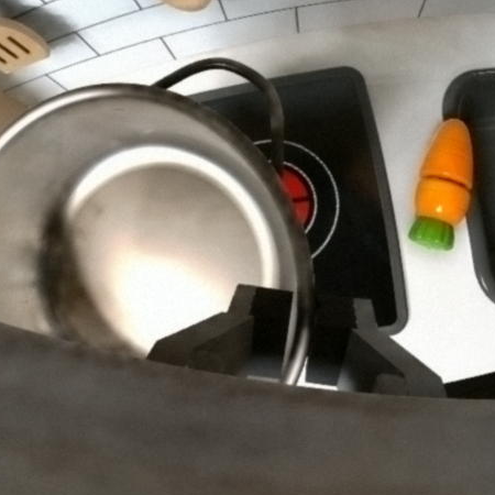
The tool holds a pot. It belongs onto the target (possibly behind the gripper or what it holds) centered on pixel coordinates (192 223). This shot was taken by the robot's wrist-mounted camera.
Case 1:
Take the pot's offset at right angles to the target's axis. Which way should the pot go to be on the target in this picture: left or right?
left
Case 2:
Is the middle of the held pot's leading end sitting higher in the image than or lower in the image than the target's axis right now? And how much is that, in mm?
Lower, 33.4 mm
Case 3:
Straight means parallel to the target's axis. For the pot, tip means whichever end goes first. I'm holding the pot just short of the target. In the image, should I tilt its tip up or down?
Down
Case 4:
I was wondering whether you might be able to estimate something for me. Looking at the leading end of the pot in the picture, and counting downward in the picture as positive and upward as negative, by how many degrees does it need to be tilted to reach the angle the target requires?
+5°
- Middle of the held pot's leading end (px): (154, 275)
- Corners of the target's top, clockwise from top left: (36, 144), (353, 73), (398, 324), (54, 356)
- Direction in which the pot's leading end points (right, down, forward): [0.19, -0.01, 0.98]
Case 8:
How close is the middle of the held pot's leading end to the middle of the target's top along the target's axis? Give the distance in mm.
Unclear at this size: probably 104 to 135 mm. A closer look would help.
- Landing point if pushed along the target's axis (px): (221, 270)
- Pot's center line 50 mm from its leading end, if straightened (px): (91, 278)
